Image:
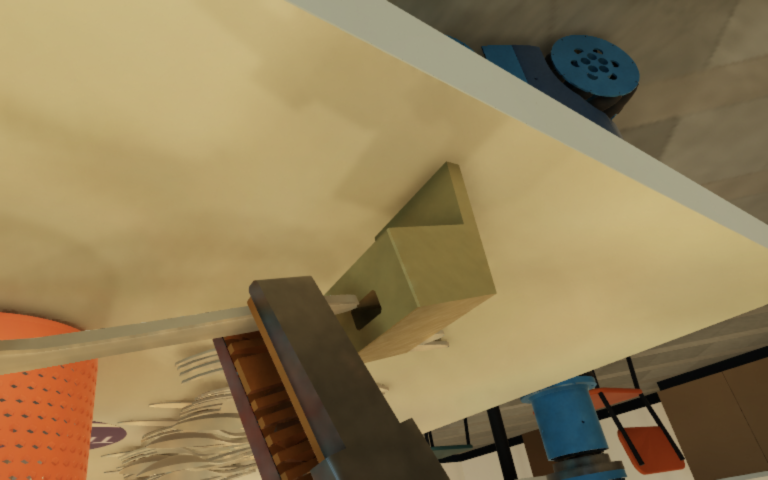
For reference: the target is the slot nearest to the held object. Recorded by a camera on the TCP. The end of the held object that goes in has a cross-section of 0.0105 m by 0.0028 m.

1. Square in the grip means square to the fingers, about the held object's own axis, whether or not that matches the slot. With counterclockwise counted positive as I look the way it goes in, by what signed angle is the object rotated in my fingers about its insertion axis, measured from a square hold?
-6°

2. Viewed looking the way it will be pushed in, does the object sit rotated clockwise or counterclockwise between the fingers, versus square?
clockwise

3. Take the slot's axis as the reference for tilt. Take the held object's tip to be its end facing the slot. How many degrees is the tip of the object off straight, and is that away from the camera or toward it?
12°, away from the camera

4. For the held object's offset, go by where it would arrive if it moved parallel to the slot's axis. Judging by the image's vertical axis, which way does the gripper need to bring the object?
Down

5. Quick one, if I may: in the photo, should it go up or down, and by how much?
Down, 3 mm

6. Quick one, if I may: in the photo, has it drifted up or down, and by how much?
Up, 3 mm
